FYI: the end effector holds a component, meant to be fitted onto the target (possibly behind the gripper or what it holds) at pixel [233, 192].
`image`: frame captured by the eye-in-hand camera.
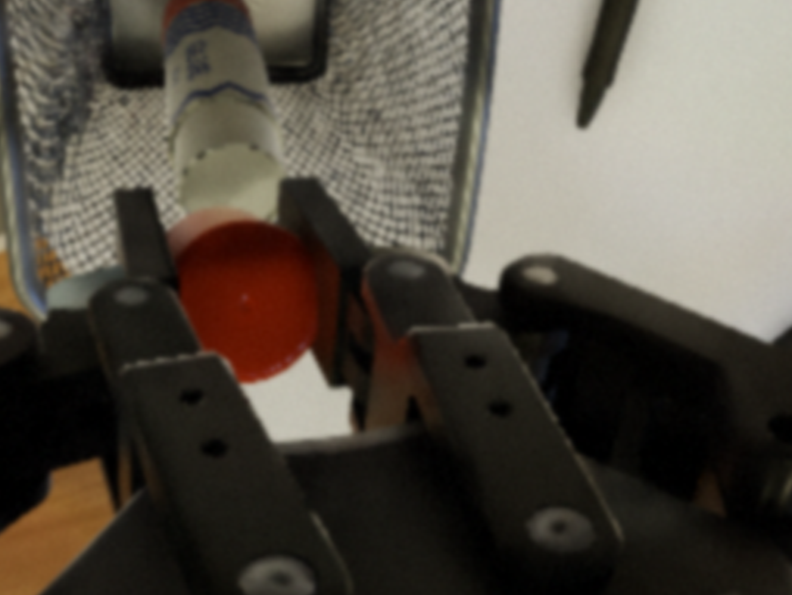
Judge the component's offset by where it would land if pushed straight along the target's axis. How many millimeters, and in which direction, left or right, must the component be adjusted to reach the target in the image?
4.6 mm, right

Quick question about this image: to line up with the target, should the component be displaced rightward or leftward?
It should be displaced rightward.

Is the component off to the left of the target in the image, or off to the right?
It's off to the left.

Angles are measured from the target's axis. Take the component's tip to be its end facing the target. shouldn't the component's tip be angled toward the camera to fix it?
yes

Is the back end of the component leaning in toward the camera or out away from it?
toward

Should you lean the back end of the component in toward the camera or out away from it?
away

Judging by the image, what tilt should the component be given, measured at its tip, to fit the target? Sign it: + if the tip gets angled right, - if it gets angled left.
10°
